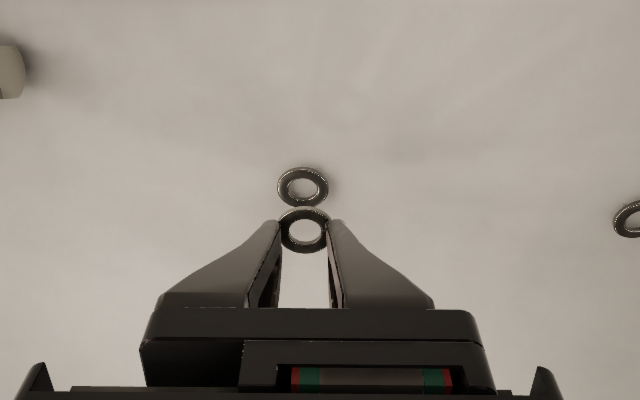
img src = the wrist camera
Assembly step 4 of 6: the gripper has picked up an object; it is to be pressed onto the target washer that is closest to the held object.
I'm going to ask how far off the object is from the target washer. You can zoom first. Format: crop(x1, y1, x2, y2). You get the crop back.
crop(220, 110, 390, 280)
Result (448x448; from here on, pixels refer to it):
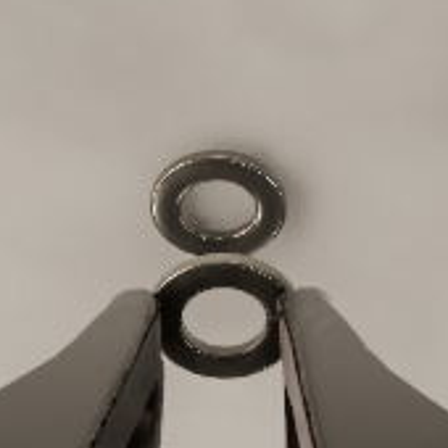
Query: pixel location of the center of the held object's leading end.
(224, 313)
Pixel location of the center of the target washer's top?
(218, 211)
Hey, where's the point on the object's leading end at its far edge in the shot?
(221, 370)
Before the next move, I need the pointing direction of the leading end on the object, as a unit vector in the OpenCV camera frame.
[0.00, -0.60, 0.80]
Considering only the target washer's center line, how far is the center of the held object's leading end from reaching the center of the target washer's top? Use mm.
27 mm
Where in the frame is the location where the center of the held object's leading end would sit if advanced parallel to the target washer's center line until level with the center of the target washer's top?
(231, 177)
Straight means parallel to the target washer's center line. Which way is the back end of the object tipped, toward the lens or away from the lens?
Toward the lens
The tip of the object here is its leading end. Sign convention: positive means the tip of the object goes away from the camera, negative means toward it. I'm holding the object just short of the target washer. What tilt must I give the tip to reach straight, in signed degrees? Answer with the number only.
-6
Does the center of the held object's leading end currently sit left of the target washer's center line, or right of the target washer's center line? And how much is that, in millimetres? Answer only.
right, 2 mm
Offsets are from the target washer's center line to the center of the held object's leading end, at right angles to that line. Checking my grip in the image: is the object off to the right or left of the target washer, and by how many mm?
Right, 2 mm
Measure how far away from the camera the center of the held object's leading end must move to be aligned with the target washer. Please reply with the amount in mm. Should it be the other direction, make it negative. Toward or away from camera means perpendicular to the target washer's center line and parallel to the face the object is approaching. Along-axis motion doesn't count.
6
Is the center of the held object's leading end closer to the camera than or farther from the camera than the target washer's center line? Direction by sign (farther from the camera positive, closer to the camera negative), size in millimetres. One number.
-6
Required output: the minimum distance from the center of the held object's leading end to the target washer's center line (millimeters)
6 mm
